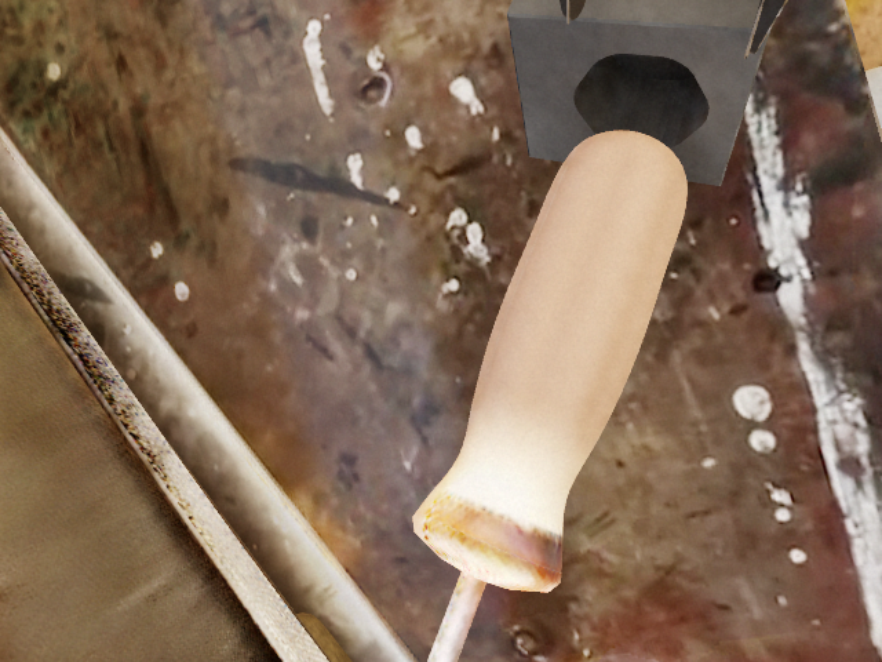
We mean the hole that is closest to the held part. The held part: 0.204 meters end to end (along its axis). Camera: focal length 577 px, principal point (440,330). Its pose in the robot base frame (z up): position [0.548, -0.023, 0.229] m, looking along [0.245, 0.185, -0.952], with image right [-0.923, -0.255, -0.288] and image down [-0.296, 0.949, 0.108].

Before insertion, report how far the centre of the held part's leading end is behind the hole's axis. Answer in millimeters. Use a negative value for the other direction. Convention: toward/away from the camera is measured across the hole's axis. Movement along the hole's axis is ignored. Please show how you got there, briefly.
Leading end at (632,155), hole at (638,106)
Gap along the axis ≈ 13.7 mm
Pushed straight in, it lands at (646,113)
Its miss has a component of 5.1 px away from the viewer
Scale that way ≈ 2.93 px/mm
Offset = 5.1 / 2.93 = 1.7 mm
So: 1.7

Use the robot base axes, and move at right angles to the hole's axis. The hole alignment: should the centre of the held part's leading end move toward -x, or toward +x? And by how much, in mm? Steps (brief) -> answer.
Move to the right ≈ -2.4 mm, along [-1.00, 0.02, -0.04]
Move away from the viewer ≈ -1.7 mm, along [0.04, 0.48, -0.88]
x: -2.4 × -1.0 + -1.7 × 0.04 = 2.3 mm
So: 2.3 mm +x

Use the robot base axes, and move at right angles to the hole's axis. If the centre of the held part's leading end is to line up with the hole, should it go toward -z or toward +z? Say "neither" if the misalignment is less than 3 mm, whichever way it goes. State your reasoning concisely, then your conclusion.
Move to the right ≈ -2.4 mm, along [-1.00, 0.02, -0.04]
Move away from the viewer ≈ -1.7 mm, along [0.04, 0.48, -0.88]
z: -2.4 × -0.04 + -1.7 × -0.88 = 1.6 mm
So: neither

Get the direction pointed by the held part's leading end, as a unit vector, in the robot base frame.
[-0.03, -0.90, -0.44]

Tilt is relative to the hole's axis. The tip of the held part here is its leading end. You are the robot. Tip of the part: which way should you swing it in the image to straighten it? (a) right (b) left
b

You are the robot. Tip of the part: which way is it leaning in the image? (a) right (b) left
a

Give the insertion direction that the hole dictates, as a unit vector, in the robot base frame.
[0.00, -0.88, -0.48]

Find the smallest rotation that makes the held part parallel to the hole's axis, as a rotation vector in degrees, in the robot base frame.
[2, -1, 1]

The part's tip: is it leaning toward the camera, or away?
toward

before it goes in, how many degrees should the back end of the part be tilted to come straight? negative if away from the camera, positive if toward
+2°

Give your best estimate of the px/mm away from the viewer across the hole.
3.0

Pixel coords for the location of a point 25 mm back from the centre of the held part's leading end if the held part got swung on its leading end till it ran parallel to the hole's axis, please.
(604,240)
